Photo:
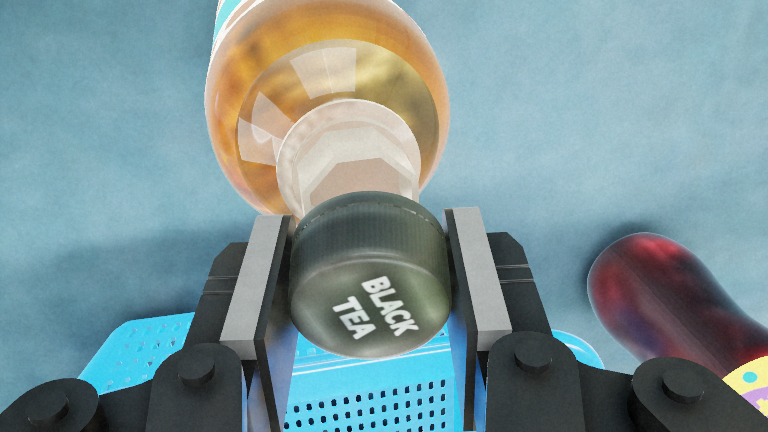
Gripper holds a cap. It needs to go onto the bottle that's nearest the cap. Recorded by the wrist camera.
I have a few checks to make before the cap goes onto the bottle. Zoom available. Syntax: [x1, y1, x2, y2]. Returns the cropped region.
[260, 90, 560, 390]
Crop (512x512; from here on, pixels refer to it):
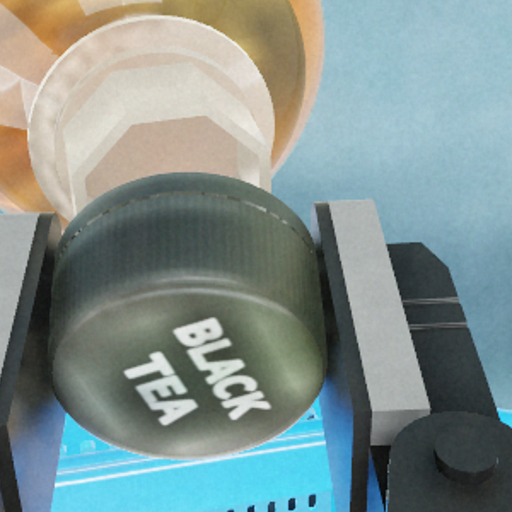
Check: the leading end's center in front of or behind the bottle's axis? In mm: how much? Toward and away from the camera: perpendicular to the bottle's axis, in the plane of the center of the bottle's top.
behind, 6.1 mm
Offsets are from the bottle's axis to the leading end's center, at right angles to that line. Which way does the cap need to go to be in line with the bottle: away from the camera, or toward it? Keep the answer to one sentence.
It needs to go toward the camera.
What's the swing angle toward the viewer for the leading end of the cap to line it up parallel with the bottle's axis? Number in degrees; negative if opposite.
-10.6
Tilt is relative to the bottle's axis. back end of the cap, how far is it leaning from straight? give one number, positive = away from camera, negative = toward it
+10.6°
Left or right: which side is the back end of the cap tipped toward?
Left
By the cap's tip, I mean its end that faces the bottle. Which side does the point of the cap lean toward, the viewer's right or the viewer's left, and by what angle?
The viewer's right, 12.3°
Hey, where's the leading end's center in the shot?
[186, 271]
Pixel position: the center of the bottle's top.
[175, 198]
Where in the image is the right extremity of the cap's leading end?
[316, 247]
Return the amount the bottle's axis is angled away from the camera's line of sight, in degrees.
28.8°
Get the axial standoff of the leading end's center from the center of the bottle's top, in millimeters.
6.0 mm
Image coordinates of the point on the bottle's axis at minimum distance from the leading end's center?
[183, 223]
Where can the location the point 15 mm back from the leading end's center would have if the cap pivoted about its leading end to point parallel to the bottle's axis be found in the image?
[211, 345]
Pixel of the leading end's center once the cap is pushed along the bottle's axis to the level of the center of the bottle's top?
[177, 245]
